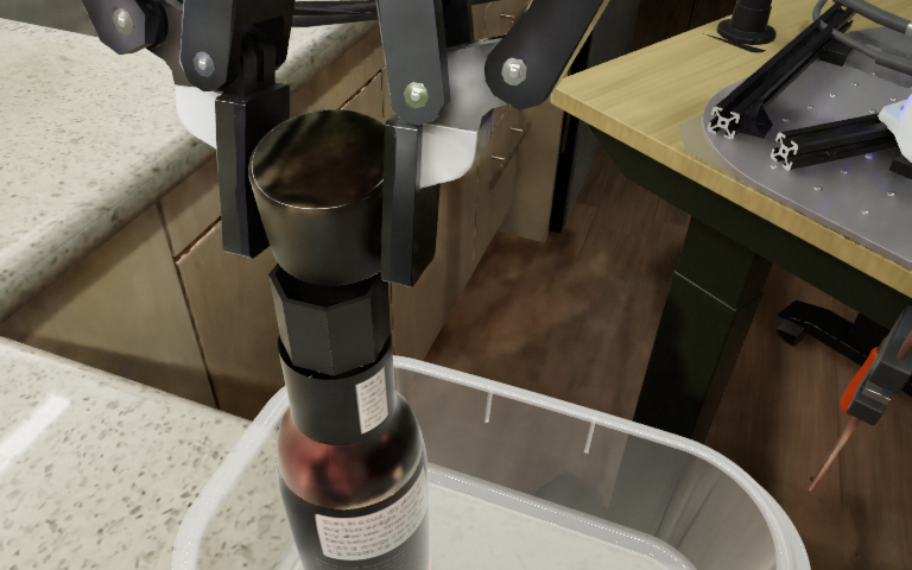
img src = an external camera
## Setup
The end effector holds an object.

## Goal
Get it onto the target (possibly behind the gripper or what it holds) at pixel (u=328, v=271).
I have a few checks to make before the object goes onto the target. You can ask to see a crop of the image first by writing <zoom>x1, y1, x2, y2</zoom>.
<zoom>120, 0, 450, 330</zoom>
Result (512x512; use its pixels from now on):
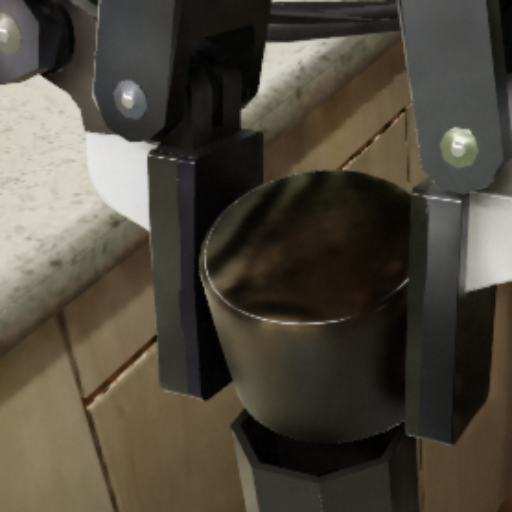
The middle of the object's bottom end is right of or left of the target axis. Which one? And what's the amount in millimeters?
Right, 4.0 mm
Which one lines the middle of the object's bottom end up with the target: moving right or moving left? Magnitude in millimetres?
Left, 4.0 mm
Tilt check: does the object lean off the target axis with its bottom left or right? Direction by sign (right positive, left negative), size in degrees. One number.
5
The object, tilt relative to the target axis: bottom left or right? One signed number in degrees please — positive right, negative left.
5
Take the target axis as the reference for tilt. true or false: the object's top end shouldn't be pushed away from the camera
false
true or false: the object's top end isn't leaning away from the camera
true
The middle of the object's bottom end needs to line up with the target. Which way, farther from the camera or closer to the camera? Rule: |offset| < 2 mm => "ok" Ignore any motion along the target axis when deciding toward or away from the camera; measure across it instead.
Closer
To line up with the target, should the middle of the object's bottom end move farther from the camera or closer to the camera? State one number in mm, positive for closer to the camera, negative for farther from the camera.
6.5
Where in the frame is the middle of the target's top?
[322, 421]
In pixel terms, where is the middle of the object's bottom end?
[341, 361]
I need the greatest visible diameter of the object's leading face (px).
215 px
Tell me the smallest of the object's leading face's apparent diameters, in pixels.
154 px
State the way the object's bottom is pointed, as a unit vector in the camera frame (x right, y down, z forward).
[0.02, 0.62, 0.78]
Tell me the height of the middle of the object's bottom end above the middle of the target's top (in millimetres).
6.8 mm
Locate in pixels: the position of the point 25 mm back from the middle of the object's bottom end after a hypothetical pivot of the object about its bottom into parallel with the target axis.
[327, 222]
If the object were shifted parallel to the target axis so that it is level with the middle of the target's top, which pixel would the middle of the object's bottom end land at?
[344, 394]
